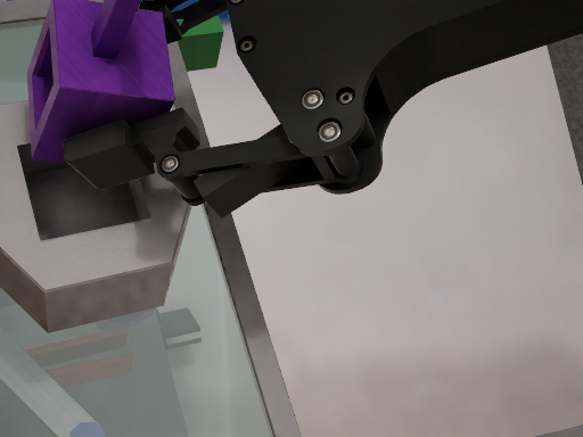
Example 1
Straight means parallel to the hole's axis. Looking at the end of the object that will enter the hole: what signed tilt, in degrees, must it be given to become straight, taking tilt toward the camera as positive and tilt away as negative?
-3°
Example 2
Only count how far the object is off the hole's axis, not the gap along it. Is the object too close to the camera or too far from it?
Too far
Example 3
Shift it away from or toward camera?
Toward
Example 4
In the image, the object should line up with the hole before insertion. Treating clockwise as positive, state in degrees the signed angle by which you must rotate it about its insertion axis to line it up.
-9°
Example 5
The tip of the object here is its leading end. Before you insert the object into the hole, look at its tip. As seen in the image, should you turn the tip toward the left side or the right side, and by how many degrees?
The right side, 14 degrees
